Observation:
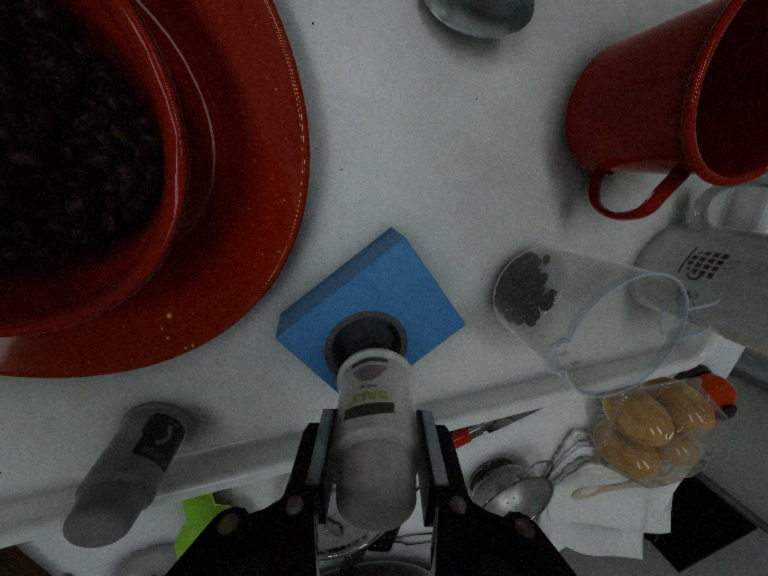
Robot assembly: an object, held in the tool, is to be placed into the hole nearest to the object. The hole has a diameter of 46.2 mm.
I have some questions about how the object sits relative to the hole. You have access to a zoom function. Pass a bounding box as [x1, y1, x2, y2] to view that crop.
[240, 296, 520, 576]
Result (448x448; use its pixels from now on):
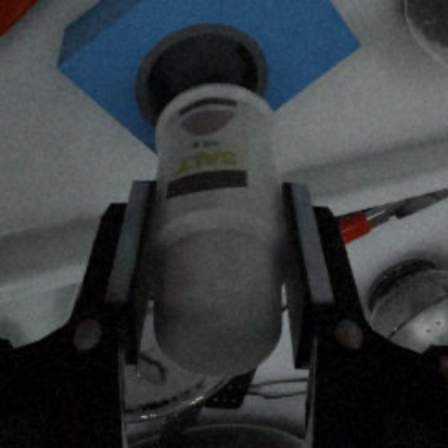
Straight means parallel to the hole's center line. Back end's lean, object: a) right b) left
b
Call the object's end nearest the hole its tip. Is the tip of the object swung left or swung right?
It's swung right.
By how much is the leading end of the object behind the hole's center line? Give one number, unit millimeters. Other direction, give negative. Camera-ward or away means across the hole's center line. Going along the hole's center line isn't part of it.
4.1
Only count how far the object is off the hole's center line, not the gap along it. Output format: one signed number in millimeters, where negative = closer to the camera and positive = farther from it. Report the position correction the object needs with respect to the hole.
-4.1
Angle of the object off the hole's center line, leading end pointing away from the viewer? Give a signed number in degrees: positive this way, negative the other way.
3
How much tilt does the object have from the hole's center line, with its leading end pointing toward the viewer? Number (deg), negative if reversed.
-3
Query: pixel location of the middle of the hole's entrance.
[203, 84]
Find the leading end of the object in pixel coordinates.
[217, 134]
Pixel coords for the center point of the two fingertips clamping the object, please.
[217, 204]
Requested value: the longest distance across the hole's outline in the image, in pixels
114 px
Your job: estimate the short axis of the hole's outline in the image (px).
94 px
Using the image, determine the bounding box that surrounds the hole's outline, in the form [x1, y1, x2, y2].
[146, 33, 257, 131]
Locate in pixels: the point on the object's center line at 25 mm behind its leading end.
[218, 187]
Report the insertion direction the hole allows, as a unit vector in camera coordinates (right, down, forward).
[-0.23, -0.36, 0.90]
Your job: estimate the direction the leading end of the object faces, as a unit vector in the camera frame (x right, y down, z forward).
[-0.03, -0.36, 0.93]
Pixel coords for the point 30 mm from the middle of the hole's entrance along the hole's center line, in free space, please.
[218, 131]
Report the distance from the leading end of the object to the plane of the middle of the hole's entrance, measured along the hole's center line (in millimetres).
26.6 mm
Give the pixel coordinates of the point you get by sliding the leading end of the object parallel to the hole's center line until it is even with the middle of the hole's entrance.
[204, 93]
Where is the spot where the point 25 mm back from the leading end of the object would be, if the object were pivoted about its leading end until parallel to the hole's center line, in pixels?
[234, 186]
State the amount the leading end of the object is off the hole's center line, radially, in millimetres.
4.2 mm
